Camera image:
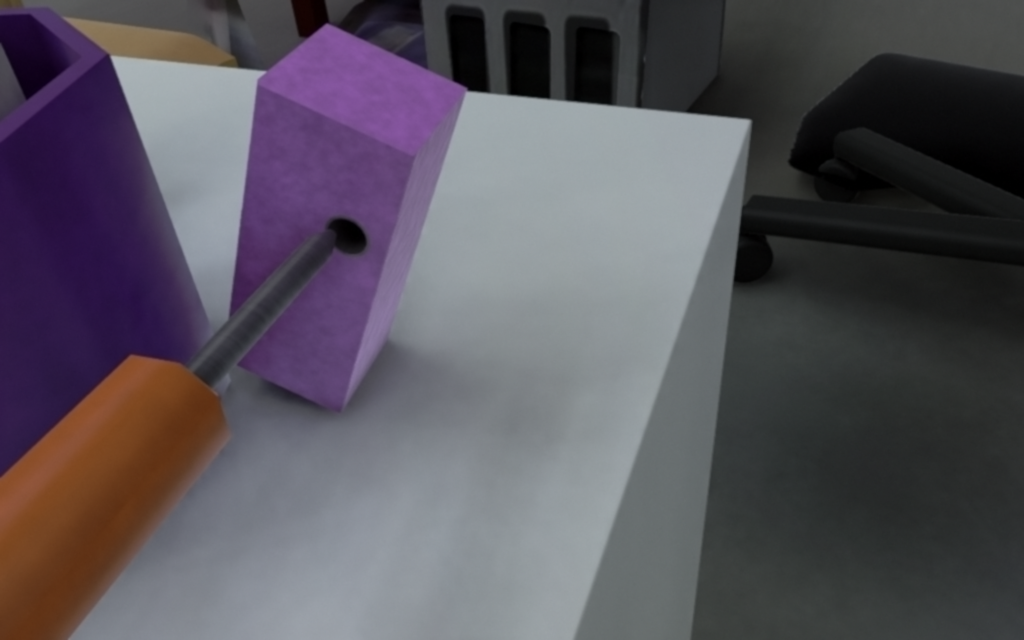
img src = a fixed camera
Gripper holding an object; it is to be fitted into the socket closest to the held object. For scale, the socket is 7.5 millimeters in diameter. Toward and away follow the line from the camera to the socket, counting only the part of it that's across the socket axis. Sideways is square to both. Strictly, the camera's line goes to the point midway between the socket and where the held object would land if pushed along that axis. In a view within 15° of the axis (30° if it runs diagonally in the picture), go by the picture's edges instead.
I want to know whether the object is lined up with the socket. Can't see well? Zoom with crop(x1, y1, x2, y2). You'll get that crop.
crop(230, 170, 430, 370)
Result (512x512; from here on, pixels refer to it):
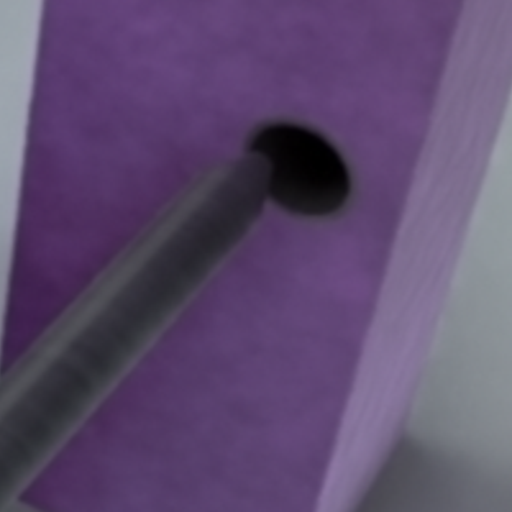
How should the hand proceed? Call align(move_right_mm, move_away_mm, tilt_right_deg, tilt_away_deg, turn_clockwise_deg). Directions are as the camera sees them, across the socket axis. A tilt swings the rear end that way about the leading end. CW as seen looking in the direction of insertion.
align(2.3, 2.0, 2, 3, 0)
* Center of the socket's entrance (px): (299, 170)
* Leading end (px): (262, 161)
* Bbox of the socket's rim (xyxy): [249, 123, 349, 215]
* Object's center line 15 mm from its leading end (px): (151, 281)
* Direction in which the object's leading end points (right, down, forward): [0.29, -0.57, 0.77]
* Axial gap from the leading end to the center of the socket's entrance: 4 mm
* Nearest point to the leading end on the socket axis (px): (276, 199)
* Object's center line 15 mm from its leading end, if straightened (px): (154, 292)
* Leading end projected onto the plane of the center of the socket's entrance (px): (285, 132)
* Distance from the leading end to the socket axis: 3 mm
